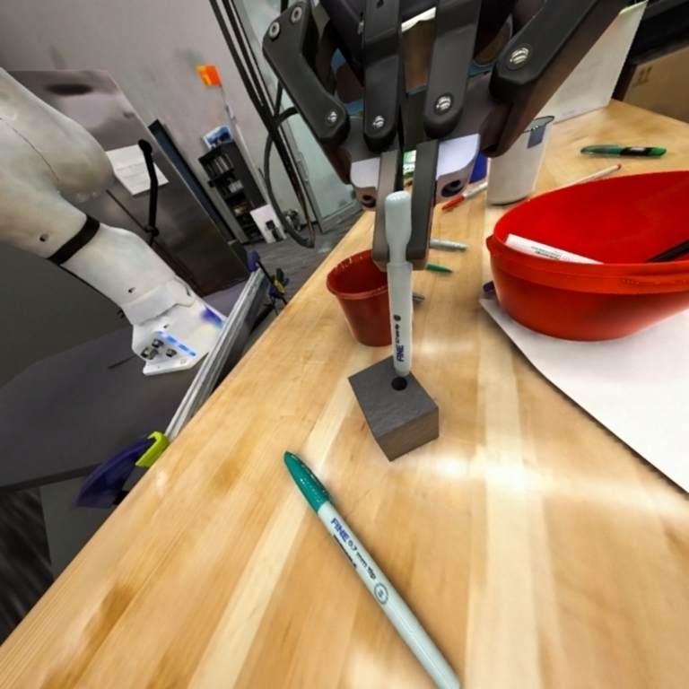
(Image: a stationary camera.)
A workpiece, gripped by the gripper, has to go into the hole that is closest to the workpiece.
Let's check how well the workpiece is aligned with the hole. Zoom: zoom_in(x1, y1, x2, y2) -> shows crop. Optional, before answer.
zoom_in(350, 300, 450, 400)
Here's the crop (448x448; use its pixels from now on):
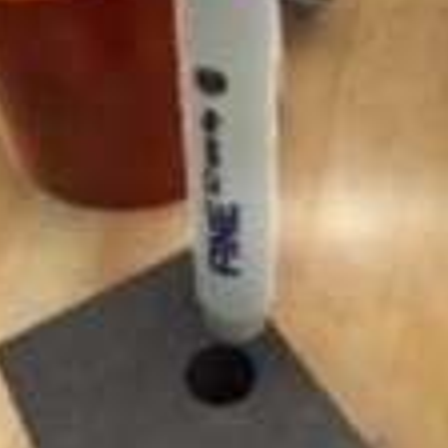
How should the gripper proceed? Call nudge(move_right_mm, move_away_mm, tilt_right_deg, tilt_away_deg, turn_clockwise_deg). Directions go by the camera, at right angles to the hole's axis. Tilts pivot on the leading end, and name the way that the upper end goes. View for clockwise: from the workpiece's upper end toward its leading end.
nudge(-3.4, -3.8, -6, 1, 0)
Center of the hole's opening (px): [220, 374]
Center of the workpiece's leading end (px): [236, 345]
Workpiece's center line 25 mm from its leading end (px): [233, 245]
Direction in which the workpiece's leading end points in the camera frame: [0.22, 0.66, 0.72]
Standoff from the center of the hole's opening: 1.4 mm
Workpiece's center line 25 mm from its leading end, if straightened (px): [213, 245]
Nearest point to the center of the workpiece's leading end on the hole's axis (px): [219, 370]
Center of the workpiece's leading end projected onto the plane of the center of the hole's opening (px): [237, 350]
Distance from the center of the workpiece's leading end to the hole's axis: 5.1 mm
